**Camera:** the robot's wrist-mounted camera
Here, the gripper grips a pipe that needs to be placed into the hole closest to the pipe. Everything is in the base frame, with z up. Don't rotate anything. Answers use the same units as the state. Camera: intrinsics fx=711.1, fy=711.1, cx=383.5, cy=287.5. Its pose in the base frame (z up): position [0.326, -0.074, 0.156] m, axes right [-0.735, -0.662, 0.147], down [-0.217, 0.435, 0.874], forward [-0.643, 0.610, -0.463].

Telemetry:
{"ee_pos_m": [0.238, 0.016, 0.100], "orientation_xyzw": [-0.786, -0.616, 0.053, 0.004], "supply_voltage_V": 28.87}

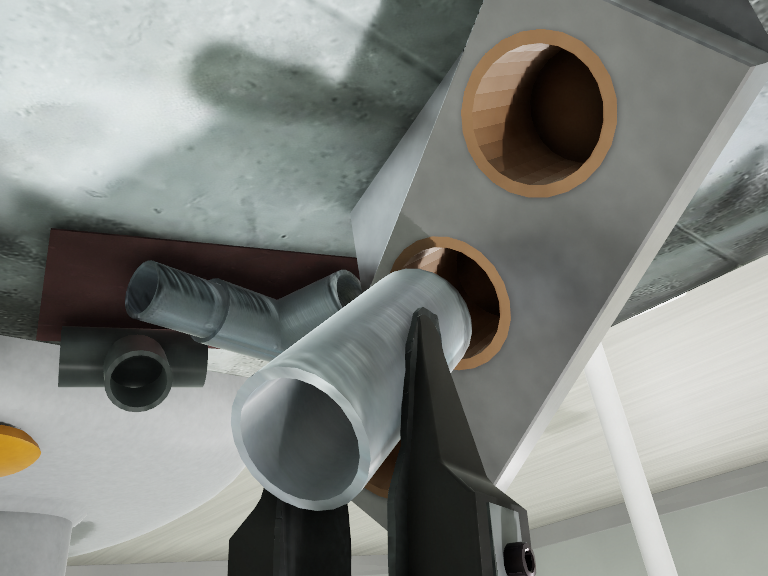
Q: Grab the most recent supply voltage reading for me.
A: 28.87 V
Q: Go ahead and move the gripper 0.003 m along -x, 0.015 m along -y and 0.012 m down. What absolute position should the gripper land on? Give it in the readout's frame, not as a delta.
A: [0.235, 0.001, 0.088]
